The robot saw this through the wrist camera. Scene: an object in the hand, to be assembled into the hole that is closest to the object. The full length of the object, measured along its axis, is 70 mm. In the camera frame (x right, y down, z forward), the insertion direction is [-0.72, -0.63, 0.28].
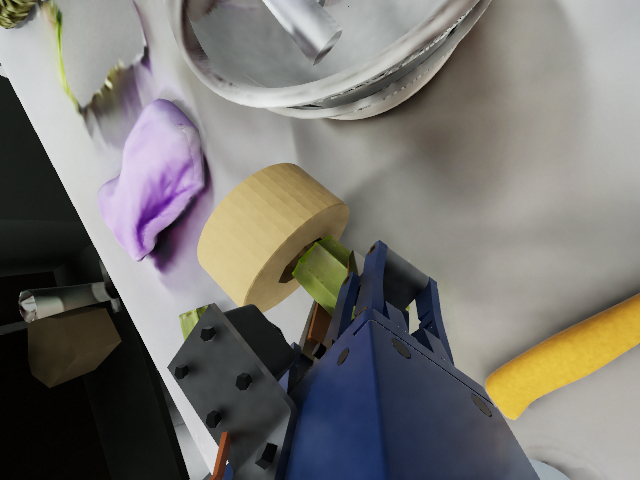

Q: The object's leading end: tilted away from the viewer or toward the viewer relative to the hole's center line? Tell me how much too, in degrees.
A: 3° away
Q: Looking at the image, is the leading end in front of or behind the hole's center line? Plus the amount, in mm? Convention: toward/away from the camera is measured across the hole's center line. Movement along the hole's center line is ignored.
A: Hard to tell from this view: probably between 3 mm in front and 8 mm behind. A closer look or another angle would help.
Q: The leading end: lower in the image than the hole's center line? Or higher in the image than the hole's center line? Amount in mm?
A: 8 mm higher
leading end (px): (312, 256)
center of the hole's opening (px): (301, 262)
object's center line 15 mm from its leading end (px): (327, 270)
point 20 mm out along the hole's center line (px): (322, 281)
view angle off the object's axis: 72°
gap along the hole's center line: 2 mm
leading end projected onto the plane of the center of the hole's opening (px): (310, 254)
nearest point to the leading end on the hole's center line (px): (303, 263)
